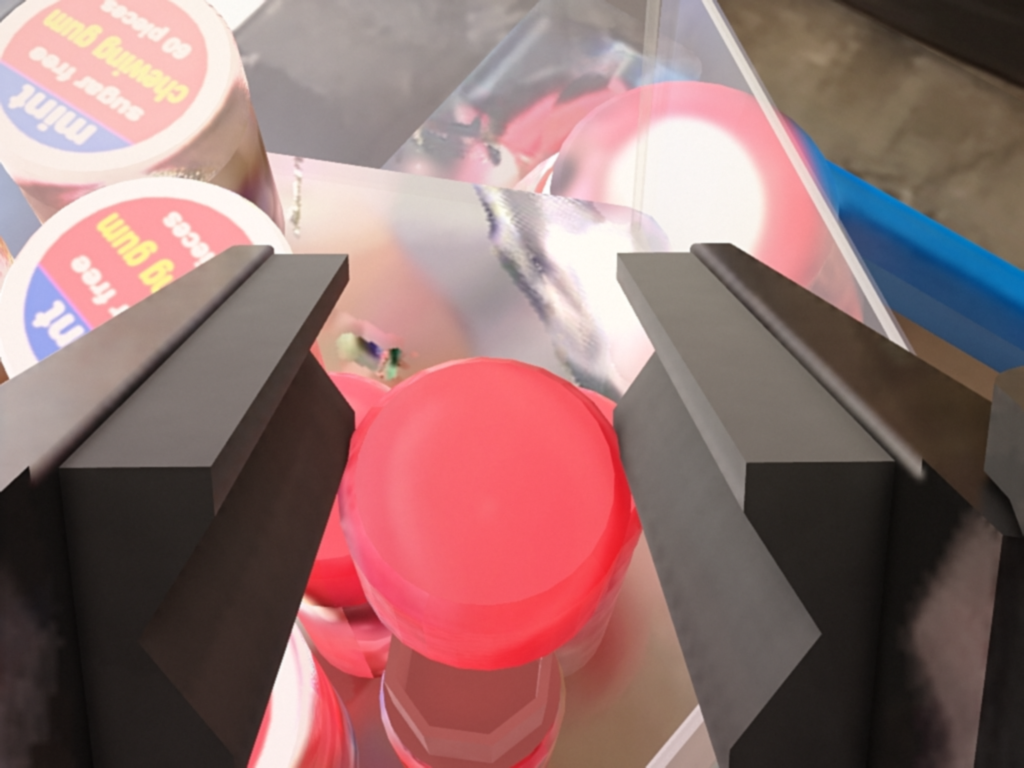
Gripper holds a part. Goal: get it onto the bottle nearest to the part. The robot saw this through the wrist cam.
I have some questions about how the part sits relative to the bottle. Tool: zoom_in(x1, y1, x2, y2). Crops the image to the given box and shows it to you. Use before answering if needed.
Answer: zoom_in(250, 308, 710, 768)
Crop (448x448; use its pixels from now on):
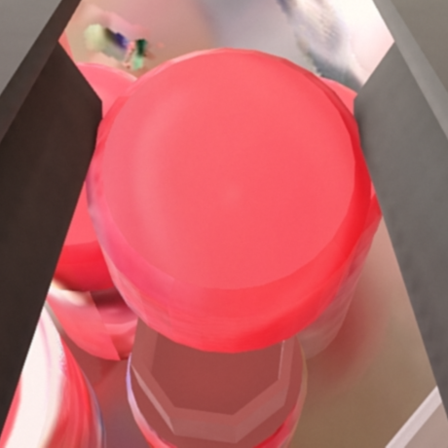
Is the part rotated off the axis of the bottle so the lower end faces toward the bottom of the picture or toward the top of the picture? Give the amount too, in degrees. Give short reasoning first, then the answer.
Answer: Lower end at (229, 225)
20 mm back along its center line: (228, 163)
If it were straight, that would be at (228, 163)
The difference has a component of 0.5 px toward the top of the picture
At about 9.55 px/mm, that's 0.5 / 9.55 = 0.1 mm
Its rear end leans asin(0.1 / 20) = 0° that way
=> 0 deg
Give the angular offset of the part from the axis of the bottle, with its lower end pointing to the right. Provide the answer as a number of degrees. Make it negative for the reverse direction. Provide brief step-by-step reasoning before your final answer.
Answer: Lower end at (229, 225)
20 mm back along its center line: (228, 163)
If it were straight, that would be at (228, 163)
The difference has a component of 0.8 px to the right
At about 10.18 px/mm, that's 0.8 / 10.18 = 0.1 mm
Its rear end leans asin(0.1 / 20) = 0° that way
=> 0
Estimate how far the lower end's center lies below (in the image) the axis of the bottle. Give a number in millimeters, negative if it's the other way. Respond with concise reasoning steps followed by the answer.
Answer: Lower end at (229, 225), bottle at (214, 340)
Gap along the axis ≈ 34.1 mm
Pushed straight on, it lands at (230, 299)
Its miss has a component of 41.0 px toward the top of the picture
Scale that way ≈ 7.12 px/mm
Offset = 41.0 / 7.12 = 5.8 mm
=> -5.8
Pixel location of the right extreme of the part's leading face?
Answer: (356, 226)
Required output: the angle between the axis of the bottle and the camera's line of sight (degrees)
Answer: 12 deg
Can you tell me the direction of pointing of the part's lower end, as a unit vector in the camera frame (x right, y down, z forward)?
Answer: [-0.02, 0.43, 0.90]
